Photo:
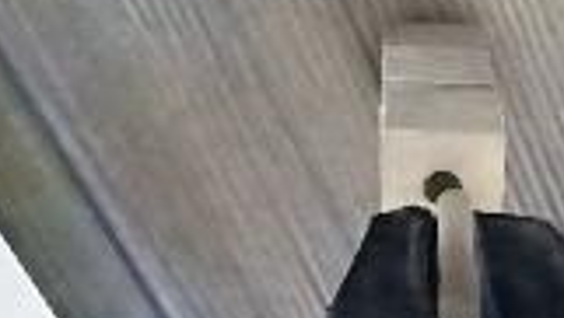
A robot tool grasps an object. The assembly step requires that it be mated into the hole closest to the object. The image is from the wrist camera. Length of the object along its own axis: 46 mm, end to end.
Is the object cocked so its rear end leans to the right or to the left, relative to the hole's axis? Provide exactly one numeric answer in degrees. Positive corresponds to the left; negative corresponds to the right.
1
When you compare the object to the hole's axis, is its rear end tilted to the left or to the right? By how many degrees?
1° left
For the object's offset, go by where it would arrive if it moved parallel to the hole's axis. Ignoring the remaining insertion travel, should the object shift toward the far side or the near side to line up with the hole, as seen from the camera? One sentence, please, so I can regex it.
It should shift toward the near side.
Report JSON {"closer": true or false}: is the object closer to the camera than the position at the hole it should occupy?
{"closer": false}
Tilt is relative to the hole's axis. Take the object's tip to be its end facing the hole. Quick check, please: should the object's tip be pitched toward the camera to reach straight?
Yes
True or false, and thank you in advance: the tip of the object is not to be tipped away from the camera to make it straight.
True
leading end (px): (454, 205)
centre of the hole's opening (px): (442, 188)
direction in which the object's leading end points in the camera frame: [0.03, -0.35, 0.94]
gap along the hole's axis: 4.0 mm
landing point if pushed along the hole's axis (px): (453, 197)
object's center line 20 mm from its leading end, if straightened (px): (458, 249)
